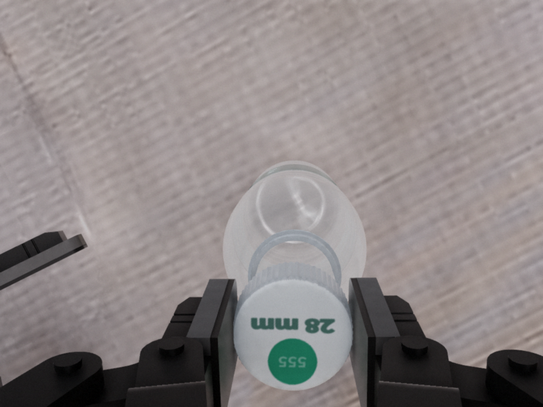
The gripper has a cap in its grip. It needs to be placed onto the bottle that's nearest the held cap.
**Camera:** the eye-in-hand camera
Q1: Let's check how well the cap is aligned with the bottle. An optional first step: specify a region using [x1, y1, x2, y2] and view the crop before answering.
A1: [190, 190, 380, 380]
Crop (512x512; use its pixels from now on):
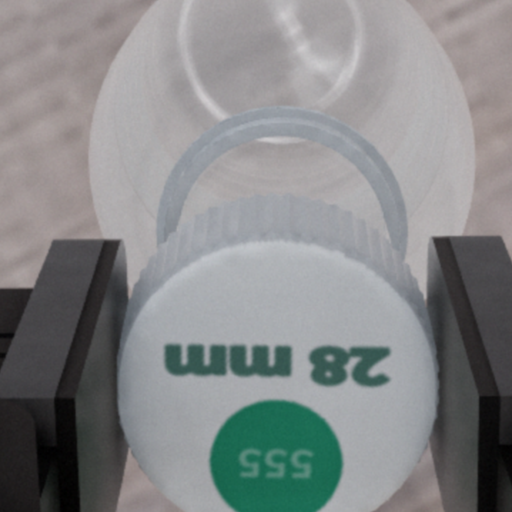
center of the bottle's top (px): (281, 264)
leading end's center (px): (276, 340)
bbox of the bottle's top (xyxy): [171, 154, 393, 372]
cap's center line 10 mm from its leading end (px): (276, 378)
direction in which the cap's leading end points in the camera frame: [0.03, -0.16, 0.99]

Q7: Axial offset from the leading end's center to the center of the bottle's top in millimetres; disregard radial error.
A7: Hard to tell from nearly end-on: probably 12 to 32 mm. A side view would help.
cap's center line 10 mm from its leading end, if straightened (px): (276, 370)
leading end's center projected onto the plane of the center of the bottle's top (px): (276, 278)

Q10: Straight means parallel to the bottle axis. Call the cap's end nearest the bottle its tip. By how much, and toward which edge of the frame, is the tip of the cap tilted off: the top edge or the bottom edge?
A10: 4.5° toward the top edge

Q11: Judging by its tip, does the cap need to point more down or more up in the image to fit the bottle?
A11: down

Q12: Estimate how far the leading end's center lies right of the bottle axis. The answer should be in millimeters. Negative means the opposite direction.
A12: -0.7

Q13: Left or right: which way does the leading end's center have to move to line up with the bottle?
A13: right

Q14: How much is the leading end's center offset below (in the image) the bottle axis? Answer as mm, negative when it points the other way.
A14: +1.7

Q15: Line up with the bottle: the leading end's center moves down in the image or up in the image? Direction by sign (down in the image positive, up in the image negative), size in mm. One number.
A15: -1.7
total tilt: 4.5°
